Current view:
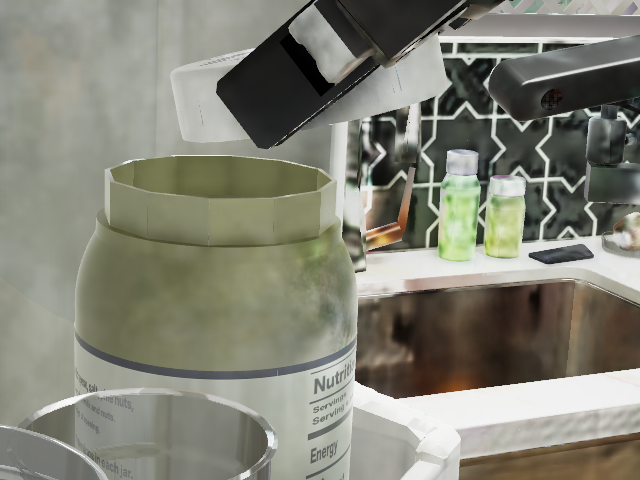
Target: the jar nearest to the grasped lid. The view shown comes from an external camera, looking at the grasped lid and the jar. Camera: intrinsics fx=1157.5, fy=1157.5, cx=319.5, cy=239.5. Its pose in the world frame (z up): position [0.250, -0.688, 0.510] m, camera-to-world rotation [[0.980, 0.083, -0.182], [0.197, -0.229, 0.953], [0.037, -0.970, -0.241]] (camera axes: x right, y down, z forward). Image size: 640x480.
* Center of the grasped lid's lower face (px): (314, 111)
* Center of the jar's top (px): (220, 174)
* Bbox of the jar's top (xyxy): [104, 154, 334, 197]
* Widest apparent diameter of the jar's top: 230 px
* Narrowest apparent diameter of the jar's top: 43 px
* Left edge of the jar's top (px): (104, 170)
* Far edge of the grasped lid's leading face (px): (311, 99)
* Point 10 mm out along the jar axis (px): (221, 140)
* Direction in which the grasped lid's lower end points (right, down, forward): [0.19, 0.96, 0.22]
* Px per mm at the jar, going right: 3.4
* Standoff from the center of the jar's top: 21.2 mm
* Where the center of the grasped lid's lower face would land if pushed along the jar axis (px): (312, 186)

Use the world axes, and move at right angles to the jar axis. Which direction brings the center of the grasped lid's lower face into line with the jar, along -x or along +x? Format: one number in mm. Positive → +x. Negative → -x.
-29.2

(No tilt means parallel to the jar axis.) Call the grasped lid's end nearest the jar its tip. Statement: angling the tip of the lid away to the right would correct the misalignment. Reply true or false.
false

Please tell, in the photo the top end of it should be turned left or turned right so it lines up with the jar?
right

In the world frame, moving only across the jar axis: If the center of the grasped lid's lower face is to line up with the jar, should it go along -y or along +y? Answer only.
+y

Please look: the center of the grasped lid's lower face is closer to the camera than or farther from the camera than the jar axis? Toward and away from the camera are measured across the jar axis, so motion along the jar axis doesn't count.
Closer

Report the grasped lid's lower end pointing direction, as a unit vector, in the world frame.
[0.22, 0.02, -0.97]

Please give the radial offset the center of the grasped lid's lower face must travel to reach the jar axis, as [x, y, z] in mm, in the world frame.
[-29.2, 7.7, 0.0]

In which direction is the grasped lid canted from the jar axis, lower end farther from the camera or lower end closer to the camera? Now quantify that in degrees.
2° closer

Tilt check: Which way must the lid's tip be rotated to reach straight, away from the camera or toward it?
The tip must be rotated 2° away from the camera.
